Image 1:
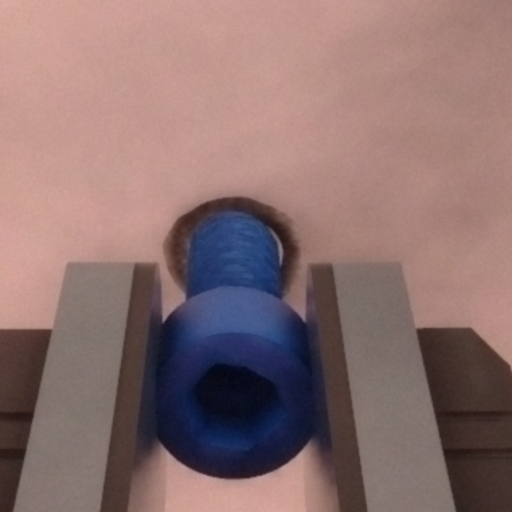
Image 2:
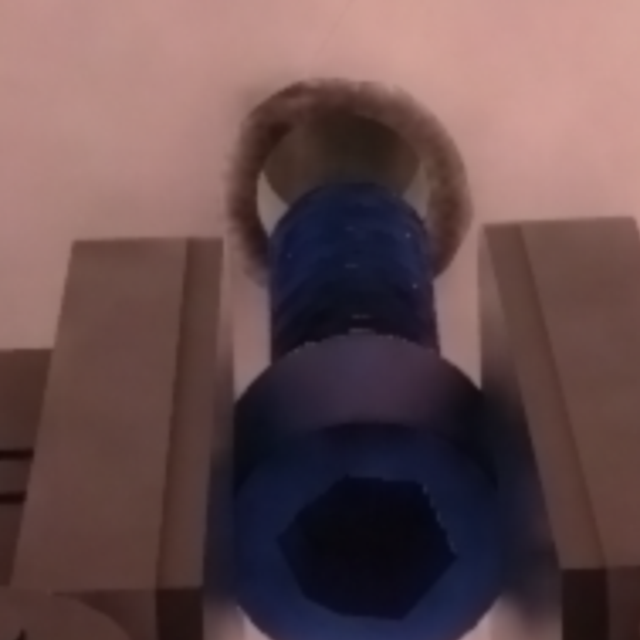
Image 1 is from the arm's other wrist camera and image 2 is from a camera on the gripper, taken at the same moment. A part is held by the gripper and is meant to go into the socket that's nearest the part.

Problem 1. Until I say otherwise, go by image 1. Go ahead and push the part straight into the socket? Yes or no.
No. Swing the part's back end 10 degrees further from the camera, pivoting on its leading end. Move the part 2.0 mm further from the camera. Then guide it straight in.
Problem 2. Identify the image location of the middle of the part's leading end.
[233, 253]
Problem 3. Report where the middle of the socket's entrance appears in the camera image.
[234, 255]
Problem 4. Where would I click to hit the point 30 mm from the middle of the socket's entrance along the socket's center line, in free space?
[237, 475]
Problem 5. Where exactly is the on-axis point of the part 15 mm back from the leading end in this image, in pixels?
[233, 328]
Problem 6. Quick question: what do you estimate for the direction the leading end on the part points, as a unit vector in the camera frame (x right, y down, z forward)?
[0.02, -0.44, 0.90]
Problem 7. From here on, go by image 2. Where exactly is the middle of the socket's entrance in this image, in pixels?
[343, 197]
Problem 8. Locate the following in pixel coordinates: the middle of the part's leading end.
[348, 249]
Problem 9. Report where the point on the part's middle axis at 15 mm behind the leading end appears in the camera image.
[357, 398]
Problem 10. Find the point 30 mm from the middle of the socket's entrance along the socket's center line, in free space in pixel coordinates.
[356, 400]
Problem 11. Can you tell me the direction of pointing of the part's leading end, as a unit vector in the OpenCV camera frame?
[-0.01, -0.35, 0.93]
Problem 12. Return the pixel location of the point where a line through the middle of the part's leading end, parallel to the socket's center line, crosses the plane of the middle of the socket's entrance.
[347, 234]
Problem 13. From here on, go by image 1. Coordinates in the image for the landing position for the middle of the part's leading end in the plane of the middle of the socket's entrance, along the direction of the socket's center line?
[233, 237]
